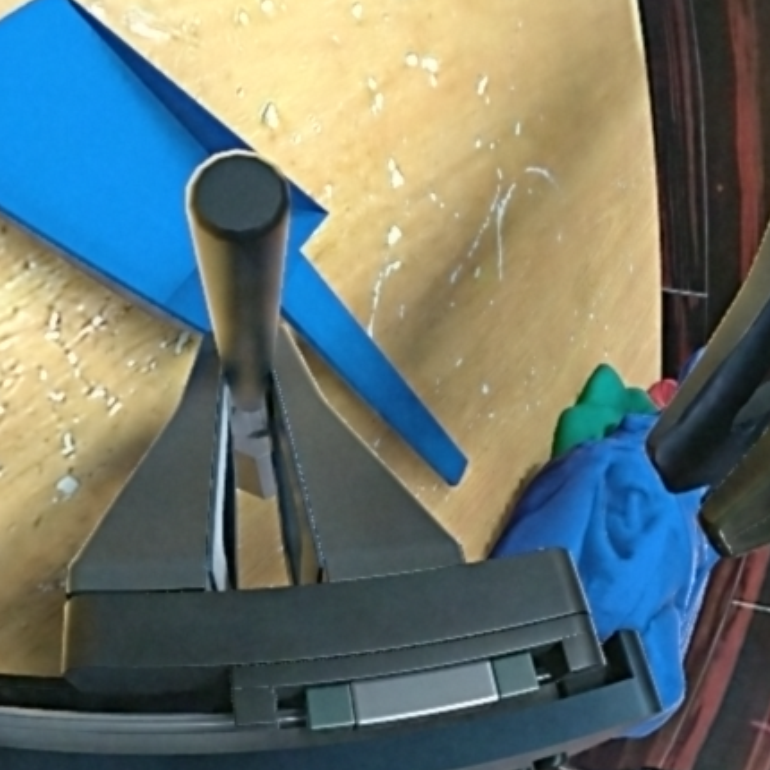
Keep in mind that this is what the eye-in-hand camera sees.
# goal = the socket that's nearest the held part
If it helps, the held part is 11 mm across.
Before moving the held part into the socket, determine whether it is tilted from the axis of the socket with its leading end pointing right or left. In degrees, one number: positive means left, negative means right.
+1.4
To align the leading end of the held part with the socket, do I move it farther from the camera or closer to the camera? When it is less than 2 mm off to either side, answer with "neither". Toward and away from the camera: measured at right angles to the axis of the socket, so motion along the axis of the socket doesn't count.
neither
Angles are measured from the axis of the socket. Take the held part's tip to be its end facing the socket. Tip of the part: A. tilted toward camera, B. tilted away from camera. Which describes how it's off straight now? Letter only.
B
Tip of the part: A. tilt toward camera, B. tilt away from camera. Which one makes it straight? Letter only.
A
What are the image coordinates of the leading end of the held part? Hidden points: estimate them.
(249, 393)
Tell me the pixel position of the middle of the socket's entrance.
(258, 418)
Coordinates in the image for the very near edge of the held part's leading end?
(253, 413)
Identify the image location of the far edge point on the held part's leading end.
(246, 373)
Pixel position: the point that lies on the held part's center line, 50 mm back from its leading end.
(247, 350)
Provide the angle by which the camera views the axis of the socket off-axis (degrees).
44.6 degrees
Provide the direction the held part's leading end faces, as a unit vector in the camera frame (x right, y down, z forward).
[-0.07, 0.38, 0.92]
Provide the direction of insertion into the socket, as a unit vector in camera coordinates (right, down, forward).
[0.09, 0.85, 0.52]
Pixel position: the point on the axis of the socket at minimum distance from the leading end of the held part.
(253, 395)
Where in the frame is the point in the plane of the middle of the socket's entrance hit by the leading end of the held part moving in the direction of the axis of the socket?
(254, 417)
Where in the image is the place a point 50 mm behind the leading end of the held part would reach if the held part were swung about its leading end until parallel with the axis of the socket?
(218, 232)
